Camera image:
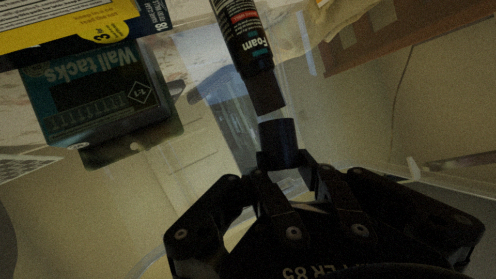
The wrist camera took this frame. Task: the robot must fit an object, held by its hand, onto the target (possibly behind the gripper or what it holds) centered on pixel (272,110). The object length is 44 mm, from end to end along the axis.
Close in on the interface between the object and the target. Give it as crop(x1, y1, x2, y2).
crop(200, 70, 320, 190)
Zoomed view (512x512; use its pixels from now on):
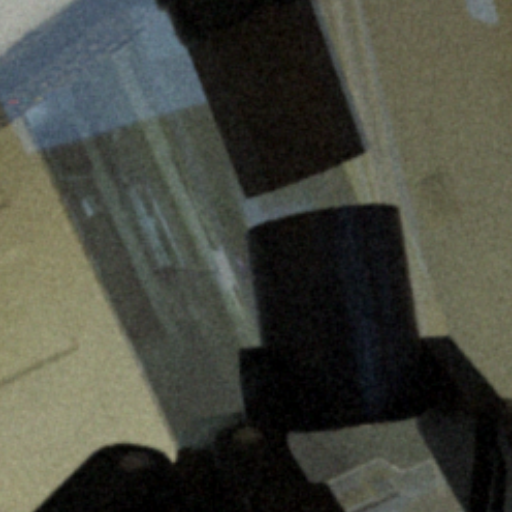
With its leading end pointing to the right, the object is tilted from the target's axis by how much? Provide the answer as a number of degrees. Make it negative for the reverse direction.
11.7
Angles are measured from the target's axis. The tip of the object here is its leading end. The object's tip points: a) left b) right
b
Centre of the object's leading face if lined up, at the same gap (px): [326, 222]
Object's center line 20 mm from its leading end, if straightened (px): [351, 305]
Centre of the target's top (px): [308, 173]
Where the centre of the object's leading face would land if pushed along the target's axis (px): [302, 175]
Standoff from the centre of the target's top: 11.2 mm
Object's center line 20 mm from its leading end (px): [334, 312]
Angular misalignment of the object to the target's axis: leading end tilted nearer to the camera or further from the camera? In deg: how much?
16.1° further
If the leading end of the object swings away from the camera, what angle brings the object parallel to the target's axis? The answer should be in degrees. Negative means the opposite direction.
-16.1
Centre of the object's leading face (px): [320, 222]
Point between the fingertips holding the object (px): [341, 384]
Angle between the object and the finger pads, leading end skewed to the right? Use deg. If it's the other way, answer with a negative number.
-4.8
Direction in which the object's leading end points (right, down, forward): [-0.14, -0.99, 0.08]
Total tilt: 19.9°
